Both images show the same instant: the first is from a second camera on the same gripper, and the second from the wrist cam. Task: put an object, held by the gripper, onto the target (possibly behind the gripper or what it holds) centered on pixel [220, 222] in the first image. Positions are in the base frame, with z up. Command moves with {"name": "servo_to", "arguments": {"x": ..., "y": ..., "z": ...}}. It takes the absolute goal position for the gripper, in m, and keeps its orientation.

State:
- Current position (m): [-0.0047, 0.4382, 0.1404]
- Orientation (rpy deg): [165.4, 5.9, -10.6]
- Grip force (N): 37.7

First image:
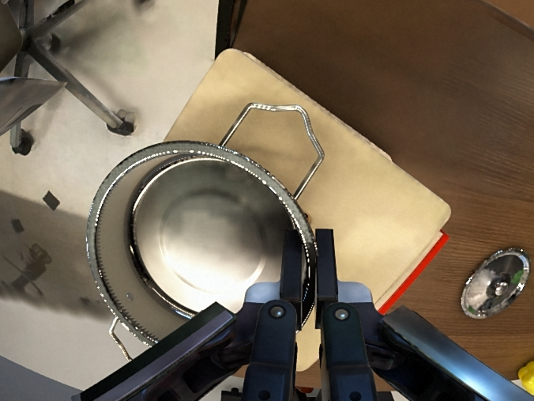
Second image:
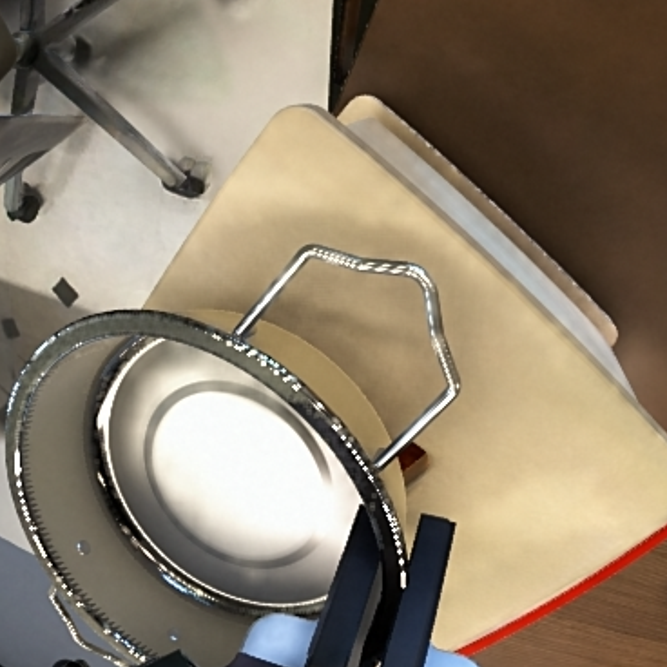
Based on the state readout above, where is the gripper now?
[-0.0047, 0.4382, 0.1404]

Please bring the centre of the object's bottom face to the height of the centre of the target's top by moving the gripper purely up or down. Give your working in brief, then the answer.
Now at [-0.0047, 0.4382, 0.1404]
Move by [0.0000, 0.0000, -0.0134]
x: -0.0047 + 0.0000 = -0.0047
y: 0.4382 + 0.0000 = 0.4382
z: 0.1404 - 0.0134 = 0.1270
=> {"name": "servo_to", "arguments": {"x": -0.0047, "y": 0.4382, "z": 0.1270}}
